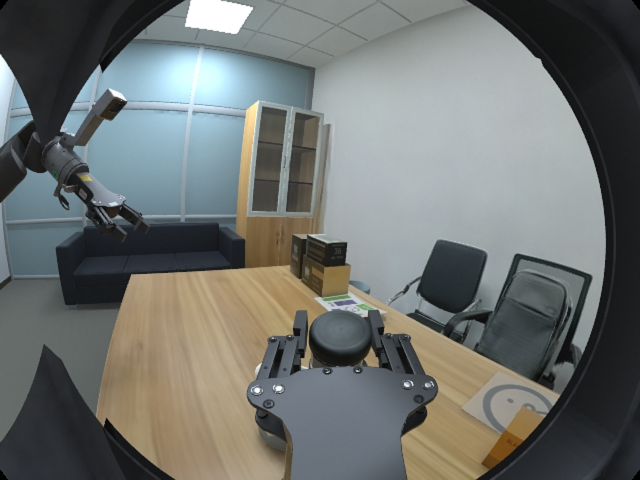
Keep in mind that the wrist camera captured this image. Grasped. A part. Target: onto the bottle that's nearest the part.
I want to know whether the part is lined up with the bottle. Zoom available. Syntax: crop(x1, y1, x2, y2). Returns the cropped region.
crop(300, 290, 400, 390)
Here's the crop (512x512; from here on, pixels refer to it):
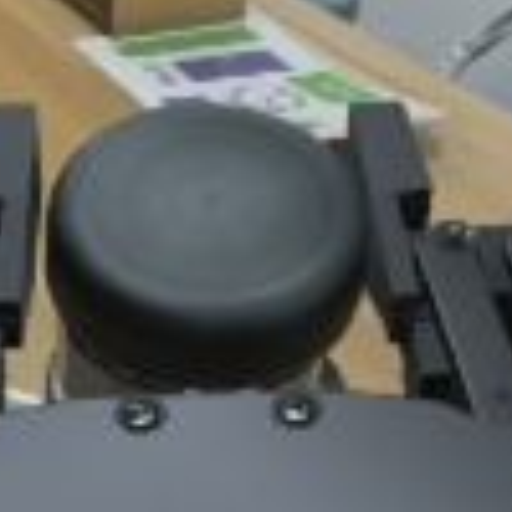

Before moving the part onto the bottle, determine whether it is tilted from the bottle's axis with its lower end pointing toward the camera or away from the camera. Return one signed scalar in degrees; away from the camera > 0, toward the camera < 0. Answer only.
17

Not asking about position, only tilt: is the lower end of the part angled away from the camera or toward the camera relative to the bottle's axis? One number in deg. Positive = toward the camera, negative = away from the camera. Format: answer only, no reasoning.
-17

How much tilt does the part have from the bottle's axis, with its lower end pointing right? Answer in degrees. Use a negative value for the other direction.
1

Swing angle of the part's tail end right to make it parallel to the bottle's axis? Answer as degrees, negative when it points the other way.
1
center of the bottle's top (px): (194, 318)
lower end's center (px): (204, 267)
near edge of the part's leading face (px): (186, 393)
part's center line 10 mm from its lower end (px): (210, 215)
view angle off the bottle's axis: 56 degrees
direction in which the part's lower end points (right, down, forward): [-0.03, 0.88, 0.47]
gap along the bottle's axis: 0.80 cm
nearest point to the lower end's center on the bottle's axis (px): (201, 269)
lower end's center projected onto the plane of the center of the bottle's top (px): (197, 316)
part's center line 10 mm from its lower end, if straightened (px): (213, 202)
